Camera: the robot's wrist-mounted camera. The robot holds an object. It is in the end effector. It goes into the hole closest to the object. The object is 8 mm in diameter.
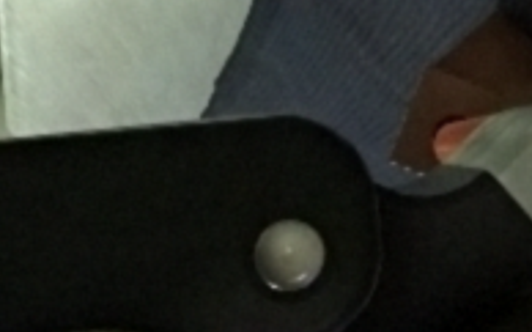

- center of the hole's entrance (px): [454, 138]
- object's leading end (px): [454, 145]
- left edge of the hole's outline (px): [431, 138]
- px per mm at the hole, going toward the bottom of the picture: 4.9
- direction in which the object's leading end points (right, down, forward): [-0.30, 0.16, 0.94]
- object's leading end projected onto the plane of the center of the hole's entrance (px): [454, 139]
